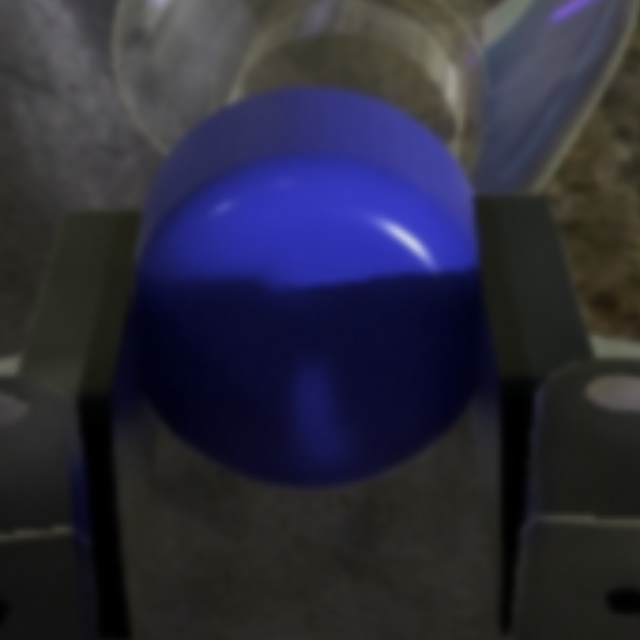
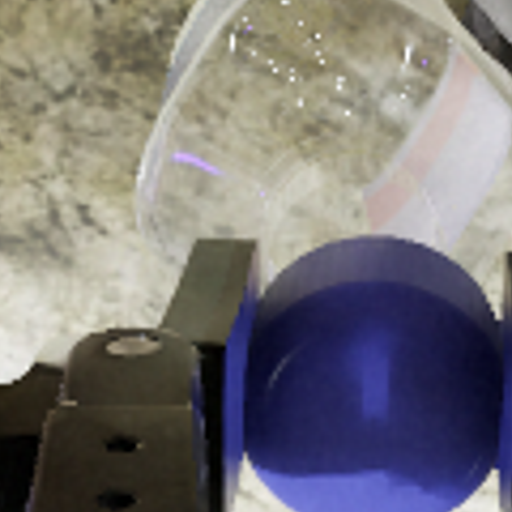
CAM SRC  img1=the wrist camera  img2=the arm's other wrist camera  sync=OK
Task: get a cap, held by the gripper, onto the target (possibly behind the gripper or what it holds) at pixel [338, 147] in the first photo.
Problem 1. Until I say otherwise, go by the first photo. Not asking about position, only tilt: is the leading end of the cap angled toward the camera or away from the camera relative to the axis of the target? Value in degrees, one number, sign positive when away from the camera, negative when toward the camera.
1
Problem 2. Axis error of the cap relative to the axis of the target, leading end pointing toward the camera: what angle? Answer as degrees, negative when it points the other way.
-1
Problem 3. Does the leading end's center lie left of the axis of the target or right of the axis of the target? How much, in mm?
Left, 0.5 mm
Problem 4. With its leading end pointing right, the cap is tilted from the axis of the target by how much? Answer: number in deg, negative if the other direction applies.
-5
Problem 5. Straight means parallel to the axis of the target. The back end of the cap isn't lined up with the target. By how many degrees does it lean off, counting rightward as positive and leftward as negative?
+5°
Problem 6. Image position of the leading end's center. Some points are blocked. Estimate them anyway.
(310, 247)
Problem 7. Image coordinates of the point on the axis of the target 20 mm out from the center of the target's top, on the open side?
(321, 220)
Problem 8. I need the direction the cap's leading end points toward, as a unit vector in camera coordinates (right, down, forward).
[0.04, -0.34, 0.94]
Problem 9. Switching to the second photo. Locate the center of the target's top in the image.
(358, 265)
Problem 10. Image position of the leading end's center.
(373, 358)
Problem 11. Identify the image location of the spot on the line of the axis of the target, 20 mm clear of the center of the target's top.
(368, 315)
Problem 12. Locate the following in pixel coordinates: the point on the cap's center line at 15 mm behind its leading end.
(372, 407)
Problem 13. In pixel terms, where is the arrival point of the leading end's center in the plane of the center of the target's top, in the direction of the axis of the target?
(358, 277)
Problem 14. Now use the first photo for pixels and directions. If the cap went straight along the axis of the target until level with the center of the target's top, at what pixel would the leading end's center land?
(337, 132)
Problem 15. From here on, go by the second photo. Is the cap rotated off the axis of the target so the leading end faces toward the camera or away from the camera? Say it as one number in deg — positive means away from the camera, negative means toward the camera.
1
